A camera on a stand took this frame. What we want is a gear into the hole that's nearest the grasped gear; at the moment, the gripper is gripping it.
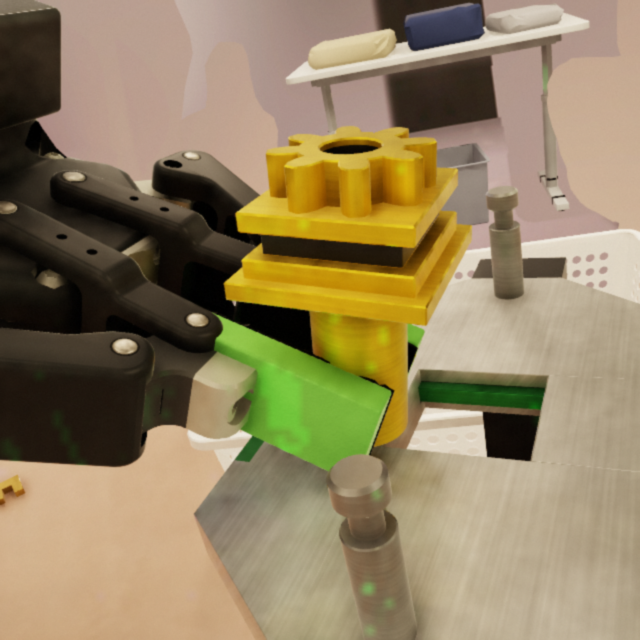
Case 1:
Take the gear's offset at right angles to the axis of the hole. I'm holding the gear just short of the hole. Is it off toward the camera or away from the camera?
It's off toward the camera.
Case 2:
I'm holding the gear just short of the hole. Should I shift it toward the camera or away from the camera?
I should shift it away from the camera.
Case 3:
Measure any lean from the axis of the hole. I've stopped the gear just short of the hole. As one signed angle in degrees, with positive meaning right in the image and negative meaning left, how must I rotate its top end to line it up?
-7°
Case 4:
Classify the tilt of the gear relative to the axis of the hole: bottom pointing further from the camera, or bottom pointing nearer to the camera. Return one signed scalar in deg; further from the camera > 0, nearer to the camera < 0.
2
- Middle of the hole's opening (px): [468, 409]
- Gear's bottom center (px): [363, 419]
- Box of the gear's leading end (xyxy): [319, 394, 407, 448]
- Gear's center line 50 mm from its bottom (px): [354, 230]
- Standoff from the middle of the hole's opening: 9 mm
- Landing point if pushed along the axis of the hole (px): [369, 449]
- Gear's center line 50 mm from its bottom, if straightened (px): [325, 230]
